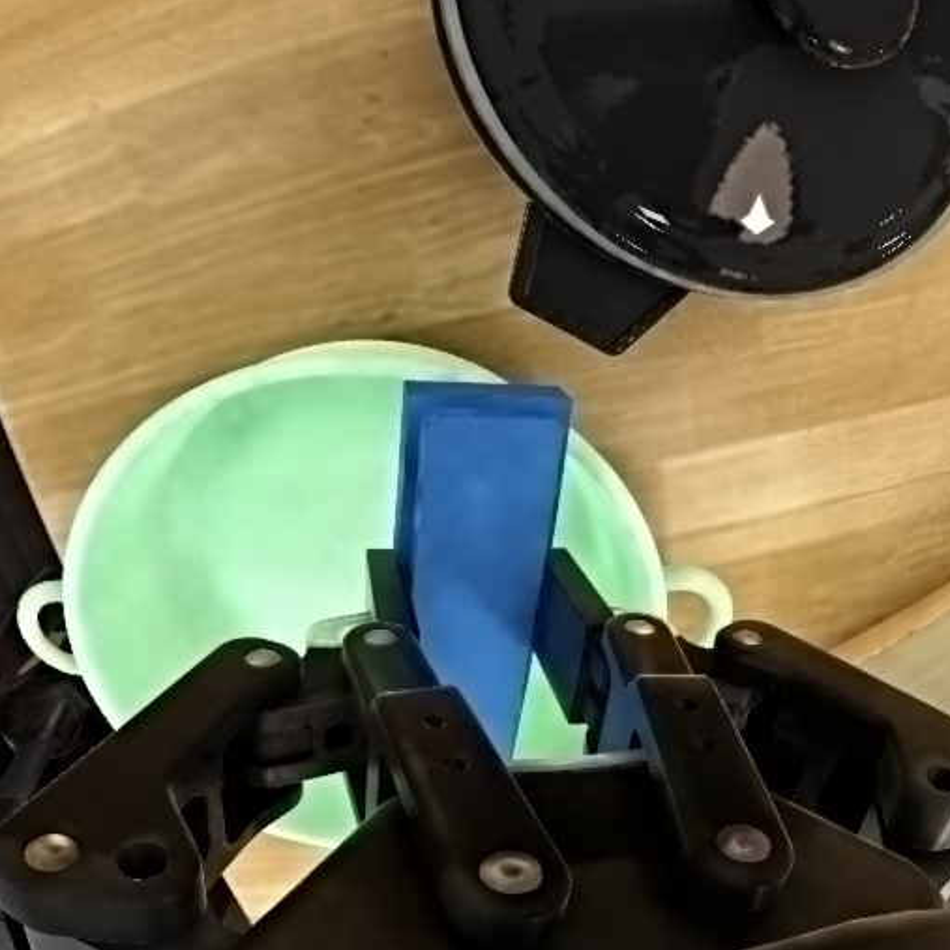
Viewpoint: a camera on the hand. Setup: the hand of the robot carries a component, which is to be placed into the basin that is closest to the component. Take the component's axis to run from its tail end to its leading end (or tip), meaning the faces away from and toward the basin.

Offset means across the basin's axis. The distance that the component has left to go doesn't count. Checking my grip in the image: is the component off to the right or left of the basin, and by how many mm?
Right, 23.7 mm
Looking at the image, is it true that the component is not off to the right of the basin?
No
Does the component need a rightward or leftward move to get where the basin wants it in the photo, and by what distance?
Leftward, 23.7 mm
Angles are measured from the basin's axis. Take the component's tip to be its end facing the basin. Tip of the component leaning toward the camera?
No
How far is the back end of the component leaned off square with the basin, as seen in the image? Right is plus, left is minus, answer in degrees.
8°
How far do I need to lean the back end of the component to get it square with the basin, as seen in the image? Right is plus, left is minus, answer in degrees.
-8°
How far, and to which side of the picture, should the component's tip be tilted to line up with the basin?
8° to the right
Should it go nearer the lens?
No
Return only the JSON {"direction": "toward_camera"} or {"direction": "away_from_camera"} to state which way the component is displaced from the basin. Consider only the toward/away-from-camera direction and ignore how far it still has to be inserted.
{"direction": "toward_camera"}
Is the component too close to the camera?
Yes.
